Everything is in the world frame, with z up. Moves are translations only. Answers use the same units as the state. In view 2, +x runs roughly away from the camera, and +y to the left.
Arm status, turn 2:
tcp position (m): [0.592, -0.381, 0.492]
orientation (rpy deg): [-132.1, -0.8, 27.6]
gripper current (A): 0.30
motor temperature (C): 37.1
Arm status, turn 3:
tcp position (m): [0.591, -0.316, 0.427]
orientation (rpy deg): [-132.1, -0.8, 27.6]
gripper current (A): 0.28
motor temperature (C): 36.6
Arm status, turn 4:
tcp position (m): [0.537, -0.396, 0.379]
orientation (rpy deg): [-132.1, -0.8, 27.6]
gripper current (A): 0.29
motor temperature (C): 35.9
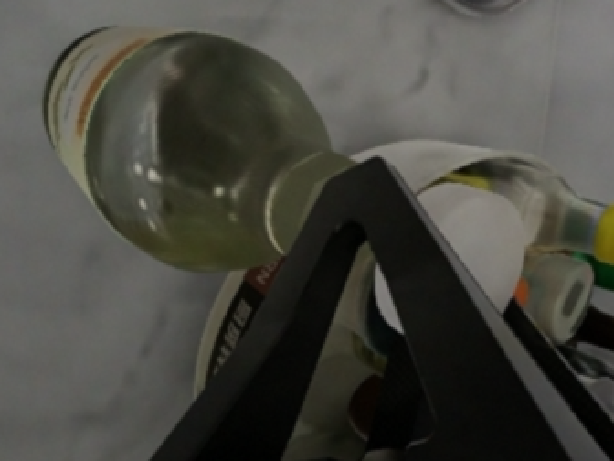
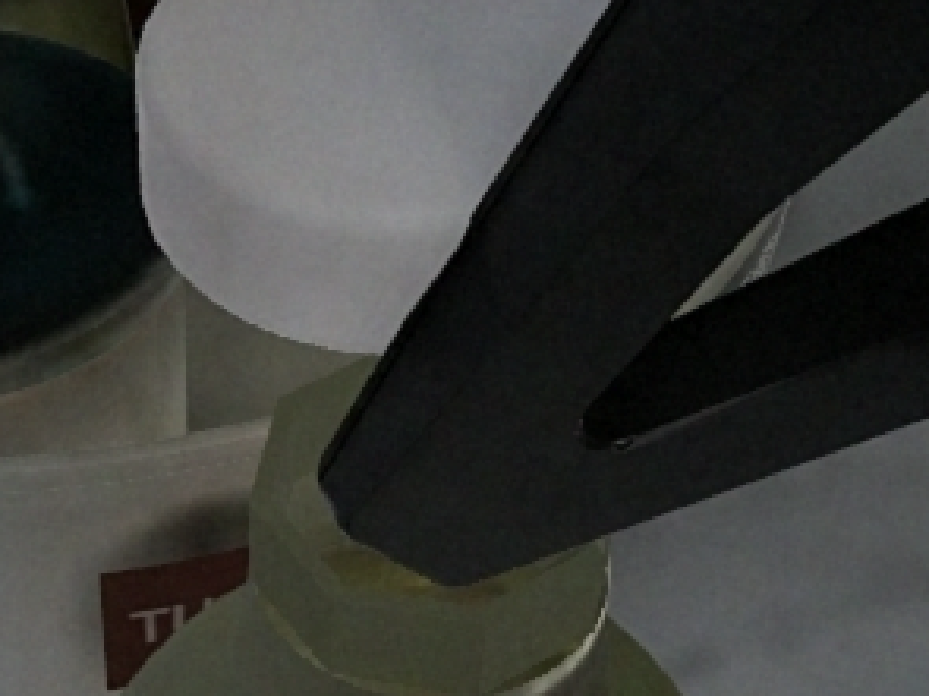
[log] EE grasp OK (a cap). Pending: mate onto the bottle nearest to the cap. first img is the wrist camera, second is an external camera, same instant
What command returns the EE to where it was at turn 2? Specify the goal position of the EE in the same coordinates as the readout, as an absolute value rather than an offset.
[0.592, -0.381, 0.492]
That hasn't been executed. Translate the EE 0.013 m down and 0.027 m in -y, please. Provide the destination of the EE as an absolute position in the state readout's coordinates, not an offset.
[0.537, -0.423, 0.366]
